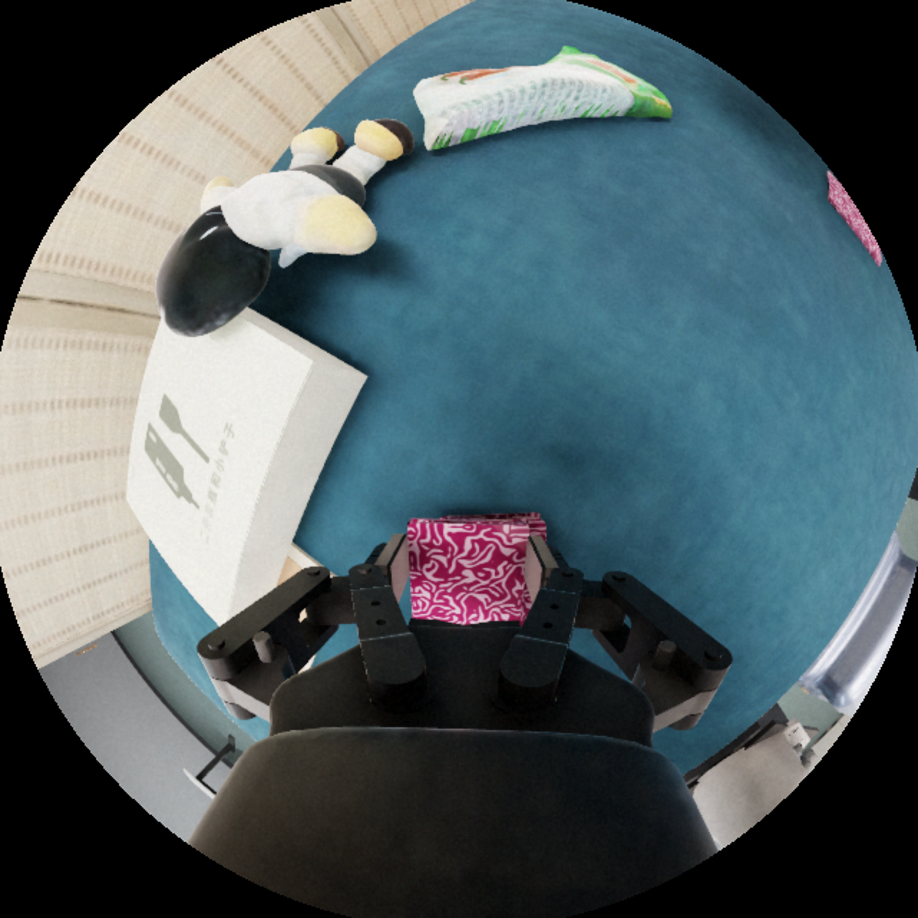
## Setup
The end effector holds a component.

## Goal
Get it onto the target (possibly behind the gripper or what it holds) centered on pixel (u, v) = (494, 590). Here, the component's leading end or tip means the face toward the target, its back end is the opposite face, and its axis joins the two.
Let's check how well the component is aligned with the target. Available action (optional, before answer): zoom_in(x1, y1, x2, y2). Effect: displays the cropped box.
zoom_in(380, 470, 640, 730)
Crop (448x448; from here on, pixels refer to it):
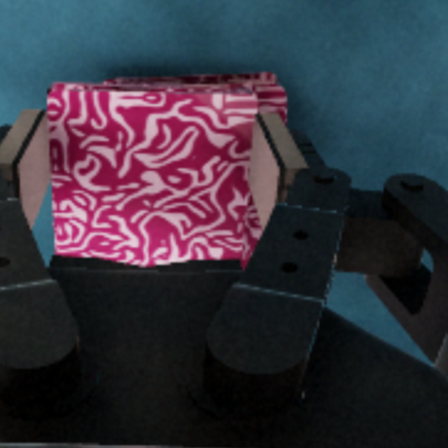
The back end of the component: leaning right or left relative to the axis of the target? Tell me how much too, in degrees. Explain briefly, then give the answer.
Leading end at [147, 214]
10 mm back along its center line: [146, 234]
If it were straight, that would be at [140, 232]
The difference has a component of 6.1 px right
At about 3.47 px/mm, that's 6.1 / 3.47 = 1.8 mm
Its back end leans asin(1.8 / 10) = 10° that way, so its leading end points left
=> 10° right
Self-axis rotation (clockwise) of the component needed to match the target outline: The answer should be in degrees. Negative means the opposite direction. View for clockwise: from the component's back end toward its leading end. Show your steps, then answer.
Across its leading end, its midline runs from [53, 210] to [240, 215]
Matched to the target, that would run from [54, 216] to [241, 208]
So it's rolled about 5° clockwise
=> -5
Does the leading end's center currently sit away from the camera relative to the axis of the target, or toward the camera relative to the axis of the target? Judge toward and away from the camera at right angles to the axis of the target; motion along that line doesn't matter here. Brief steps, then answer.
Leading end at [147, 214], target at [197, 207]
Gap along the axis ≈ 18.6 mm
Pushed straight on, it lands at [157, 186]
Its miss has a component of 10.4 px toward the camera
Scale that way ≈ 2.52 px/mm
Offset = 10.4 / 2.52 = 4.1 mm
=> Toward
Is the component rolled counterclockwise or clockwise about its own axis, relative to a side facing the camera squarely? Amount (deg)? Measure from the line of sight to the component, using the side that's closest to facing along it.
0°
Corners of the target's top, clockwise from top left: [102, 84], [287, 83], [277, 305], [122, 298]
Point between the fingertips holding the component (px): [149, 148]
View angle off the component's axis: 36°
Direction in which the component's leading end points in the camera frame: [0.04, -0.20, 0.98]
